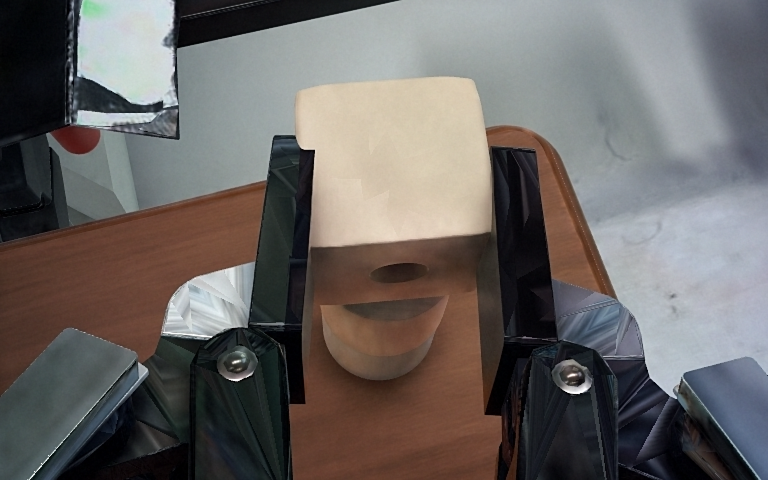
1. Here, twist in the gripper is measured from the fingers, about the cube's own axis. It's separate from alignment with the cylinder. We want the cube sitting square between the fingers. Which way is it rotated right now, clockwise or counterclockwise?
Right now it's rotated counterclockwise, by 8°.
